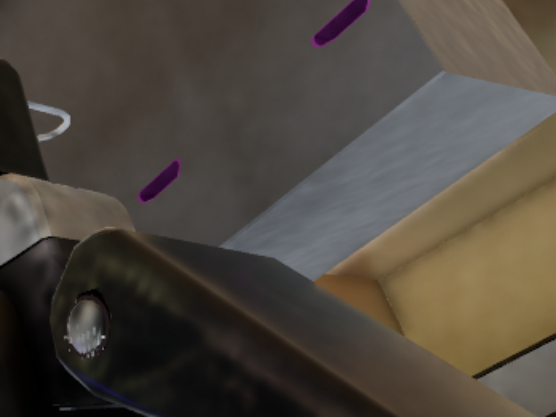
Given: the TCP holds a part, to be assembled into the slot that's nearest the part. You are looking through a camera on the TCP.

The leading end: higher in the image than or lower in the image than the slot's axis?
higher
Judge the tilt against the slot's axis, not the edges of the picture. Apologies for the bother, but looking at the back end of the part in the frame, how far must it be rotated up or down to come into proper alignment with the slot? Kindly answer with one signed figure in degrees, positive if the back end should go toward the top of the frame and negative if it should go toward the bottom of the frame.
-6.5°
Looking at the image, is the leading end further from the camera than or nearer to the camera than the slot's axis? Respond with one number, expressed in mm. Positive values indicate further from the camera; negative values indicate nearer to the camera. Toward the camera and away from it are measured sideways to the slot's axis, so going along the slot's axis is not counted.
-6
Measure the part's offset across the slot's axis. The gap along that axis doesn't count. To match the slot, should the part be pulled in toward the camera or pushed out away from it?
Pushed out
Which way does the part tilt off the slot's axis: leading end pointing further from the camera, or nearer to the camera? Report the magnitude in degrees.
further, 7.0°
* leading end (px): (61, 131)
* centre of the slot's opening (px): (159, 183)
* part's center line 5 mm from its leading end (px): (40, 125)
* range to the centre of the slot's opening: 18.2 cm
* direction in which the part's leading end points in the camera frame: [0.66, 0.26, 0.71]
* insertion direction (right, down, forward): [0.75, 0.14, 0.64]
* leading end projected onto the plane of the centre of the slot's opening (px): (184, 143)
